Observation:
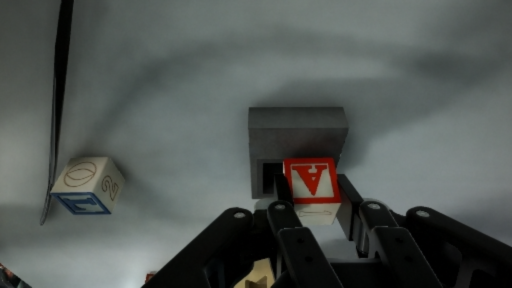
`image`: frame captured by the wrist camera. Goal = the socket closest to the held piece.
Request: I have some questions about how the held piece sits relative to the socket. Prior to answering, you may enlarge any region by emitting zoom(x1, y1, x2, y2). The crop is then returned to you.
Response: zoom(230, 90, 410, 270)
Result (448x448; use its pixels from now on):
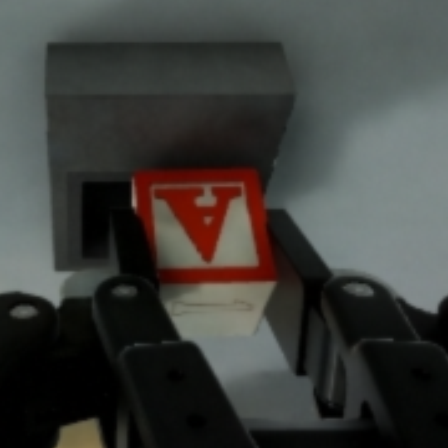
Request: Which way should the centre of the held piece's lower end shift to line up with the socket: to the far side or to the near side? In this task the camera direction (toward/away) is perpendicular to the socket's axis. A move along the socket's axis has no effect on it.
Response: Far side
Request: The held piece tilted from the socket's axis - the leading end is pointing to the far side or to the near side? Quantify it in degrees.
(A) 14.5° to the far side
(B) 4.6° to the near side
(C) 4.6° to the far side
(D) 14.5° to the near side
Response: B
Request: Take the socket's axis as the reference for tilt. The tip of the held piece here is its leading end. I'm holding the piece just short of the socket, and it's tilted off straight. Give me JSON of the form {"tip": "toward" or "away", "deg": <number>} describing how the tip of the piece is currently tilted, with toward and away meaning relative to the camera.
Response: {"tip": "toward", "deg": 4.6}
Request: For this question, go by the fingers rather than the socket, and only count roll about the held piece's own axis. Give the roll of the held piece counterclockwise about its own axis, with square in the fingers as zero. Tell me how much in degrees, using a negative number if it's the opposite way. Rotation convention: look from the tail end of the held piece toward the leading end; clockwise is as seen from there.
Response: 2.2
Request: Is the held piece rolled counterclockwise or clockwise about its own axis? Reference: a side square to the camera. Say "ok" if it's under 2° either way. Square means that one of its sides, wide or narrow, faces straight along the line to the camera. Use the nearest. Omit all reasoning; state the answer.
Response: Clockwise
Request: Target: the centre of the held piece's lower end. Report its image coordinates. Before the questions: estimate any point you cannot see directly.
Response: (189, 202)
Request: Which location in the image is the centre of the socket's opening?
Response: (146, 222)
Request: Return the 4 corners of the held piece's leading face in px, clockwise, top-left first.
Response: (133, 170), (257, 166), (238, 230), (129, 232)
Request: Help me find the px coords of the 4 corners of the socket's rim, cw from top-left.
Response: (81, 181), (222, 181), (203, 258), (81, 258)
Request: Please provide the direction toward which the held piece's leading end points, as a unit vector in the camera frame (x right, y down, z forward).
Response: [0.00, -0.79, 0.62]
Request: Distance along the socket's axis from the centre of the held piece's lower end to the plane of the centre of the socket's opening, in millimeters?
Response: 1.6 mm
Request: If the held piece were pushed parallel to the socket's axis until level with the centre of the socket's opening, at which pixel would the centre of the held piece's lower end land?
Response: (188, 197)
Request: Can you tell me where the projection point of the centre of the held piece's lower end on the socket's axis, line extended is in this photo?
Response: (147, 227)
